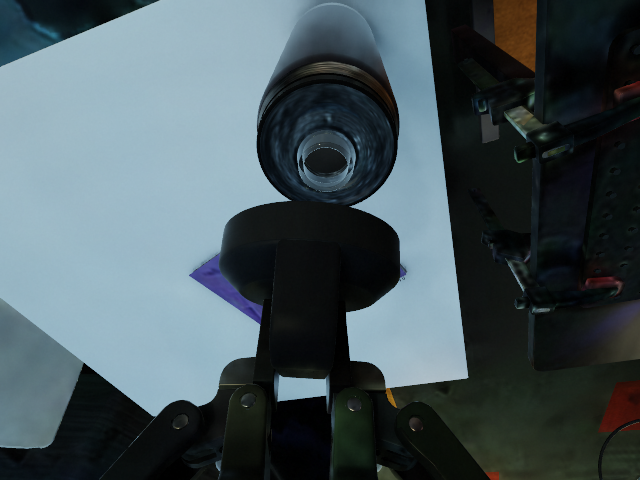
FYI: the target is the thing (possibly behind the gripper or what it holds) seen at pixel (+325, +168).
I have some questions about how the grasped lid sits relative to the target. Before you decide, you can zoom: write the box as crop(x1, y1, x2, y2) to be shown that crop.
crop(70, 100, 440, 470)
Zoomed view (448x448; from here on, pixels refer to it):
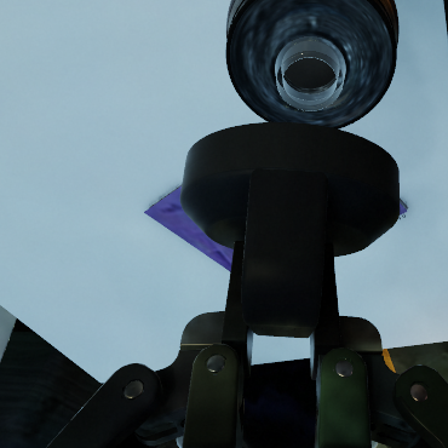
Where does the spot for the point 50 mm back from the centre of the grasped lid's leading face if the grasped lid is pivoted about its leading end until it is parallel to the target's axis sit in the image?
(282, 292)
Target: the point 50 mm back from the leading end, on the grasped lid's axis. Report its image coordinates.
(282, 319)
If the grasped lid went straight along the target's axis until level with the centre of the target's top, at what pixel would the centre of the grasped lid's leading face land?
(297, 109)
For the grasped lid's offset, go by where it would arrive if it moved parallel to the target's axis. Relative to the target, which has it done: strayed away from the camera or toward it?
away
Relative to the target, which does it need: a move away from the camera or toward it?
toward
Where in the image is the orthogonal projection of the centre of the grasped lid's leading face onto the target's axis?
(306, 146)
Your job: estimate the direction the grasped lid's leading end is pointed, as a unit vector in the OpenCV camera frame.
[0.05, -0.91, 0.41]
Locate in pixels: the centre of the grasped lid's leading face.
(292, 174)
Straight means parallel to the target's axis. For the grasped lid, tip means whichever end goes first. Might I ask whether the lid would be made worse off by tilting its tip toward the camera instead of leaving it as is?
Yes
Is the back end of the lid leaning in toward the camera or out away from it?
away
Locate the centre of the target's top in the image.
(309, 83)
